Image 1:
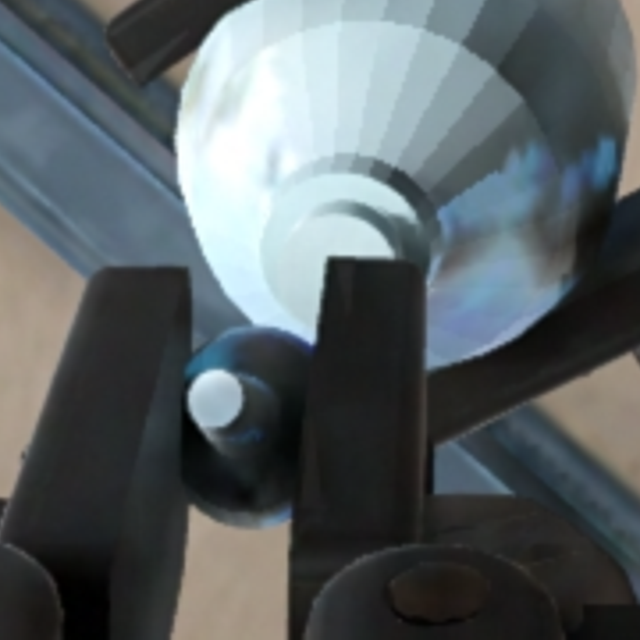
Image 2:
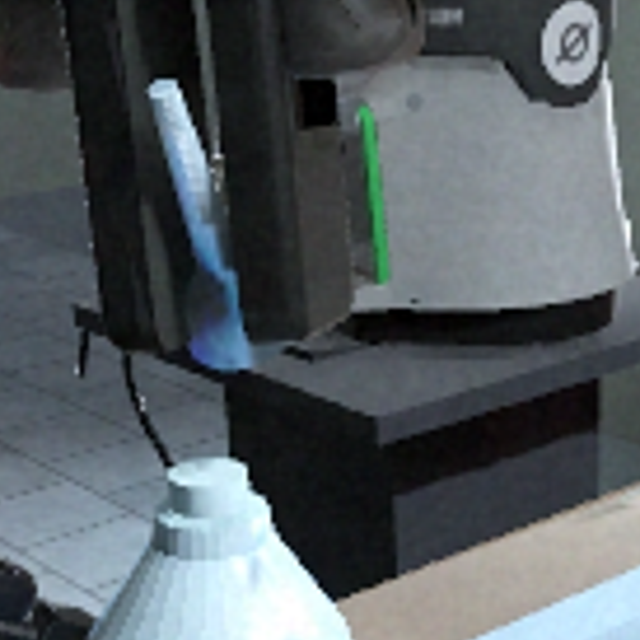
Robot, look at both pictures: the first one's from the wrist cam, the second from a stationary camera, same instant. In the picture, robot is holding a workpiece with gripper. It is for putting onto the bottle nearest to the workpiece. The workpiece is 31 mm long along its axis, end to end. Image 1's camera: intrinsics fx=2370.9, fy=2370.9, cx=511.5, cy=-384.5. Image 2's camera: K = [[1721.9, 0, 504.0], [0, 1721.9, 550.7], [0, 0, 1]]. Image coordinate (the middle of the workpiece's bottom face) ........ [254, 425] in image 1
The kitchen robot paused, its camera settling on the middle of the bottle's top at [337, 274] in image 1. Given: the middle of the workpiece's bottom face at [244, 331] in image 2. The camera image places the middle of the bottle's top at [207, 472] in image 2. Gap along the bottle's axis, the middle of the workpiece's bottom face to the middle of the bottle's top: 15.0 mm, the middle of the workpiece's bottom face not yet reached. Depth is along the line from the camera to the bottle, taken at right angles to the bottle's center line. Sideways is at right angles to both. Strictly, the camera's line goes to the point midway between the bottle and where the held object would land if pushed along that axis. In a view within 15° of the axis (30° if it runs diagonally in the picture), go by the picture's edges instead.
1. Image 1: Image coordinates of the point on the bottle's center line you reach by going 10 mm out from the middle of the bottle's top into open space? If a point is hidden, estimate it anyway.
[318, 318]
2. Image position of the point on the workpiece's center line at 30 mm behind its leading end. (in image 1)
[210, 390]
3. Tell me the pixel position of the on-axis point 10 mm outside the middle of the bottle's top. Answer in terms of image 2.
[200, 388]
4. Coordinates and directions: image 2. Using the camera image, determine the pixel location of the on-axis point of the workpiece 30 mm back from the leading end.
[168, 101]
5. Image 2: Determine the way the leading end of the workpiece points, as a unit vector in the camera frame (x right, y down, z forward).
[0.14, 0.67, 0.73]
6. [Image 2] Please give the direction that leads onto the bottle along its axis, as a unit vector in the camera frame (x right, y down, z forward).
[0.01, 0.92, 0.40]
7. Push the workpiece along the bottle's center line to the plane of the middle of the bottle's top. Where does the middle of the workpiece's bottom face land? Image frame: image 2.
[253, 456]
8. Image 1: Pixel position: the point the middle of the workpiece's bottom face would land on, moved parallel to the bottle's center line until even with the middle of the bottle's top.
[288, 349]
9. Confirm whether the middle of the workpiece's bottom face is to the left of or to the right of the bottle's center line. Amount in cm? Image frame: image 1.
left, 0.1 cm
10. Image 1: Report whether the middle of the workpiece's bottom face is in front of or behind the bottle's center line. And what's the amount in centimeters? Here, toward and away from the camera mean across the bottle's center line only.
behind, 0.7 cm
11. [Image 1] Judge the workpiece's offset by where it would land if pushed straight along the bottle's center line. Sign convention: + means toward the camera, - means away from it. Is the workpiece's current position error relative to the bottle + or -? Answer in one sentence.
The error is -.
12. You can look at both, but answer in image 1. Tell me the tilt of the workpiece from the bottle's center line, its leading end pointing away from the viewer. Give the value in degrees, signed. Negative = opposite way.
23.9
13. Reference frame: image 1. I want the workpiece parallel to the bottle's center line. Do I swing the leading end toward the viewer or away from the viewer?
toward
